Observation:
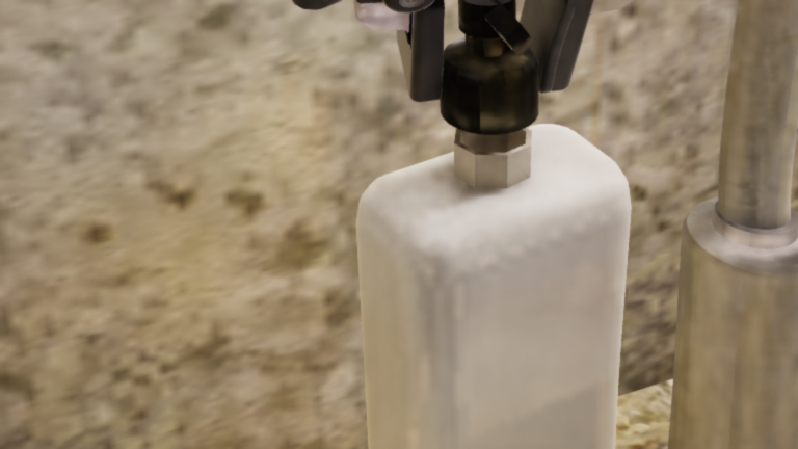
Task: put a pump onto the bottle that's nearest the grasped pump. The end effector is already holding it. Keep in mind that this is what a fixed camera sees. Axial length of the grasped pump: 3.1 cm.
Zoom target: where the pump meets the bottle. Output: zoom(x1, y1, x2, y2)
zoom(360, 0, 610, 250)
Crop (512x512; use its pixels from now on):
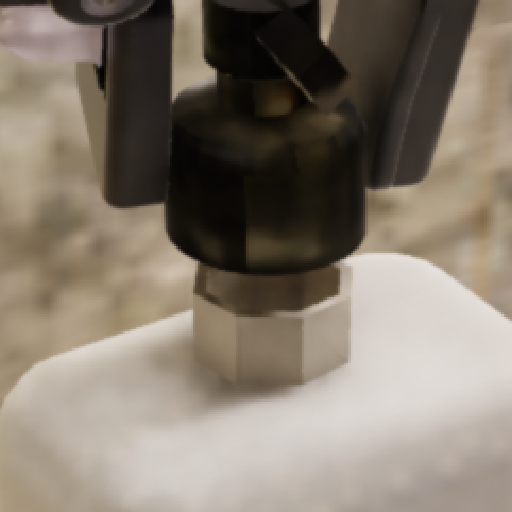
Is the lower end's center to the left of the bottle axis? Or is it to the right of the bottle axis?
left
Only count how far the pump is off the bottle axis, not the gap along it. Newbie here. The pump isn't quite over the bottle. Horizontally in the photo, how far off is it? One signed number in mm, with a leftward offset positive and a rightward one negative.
+1 mm
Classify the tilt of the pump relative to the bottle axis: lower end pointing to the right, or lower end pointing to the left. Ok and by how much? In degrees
1° right
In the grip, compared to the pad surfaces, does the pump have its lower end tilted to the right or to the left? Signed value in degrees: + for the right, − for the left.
0
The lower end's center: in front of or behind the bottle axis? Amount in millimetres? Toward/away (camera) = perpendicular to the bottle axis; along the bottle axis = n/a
2 mm behind
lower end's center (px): [265, 229]
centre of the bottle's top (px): [273, 280]
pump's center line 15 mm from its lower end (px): [263, 111]
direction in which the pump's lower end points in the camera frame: [0.04, 0.87, 0.48]
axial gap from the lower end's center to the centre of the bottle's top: 6 mm
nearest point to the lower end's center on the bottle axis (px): [273, 235]
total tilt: 2°
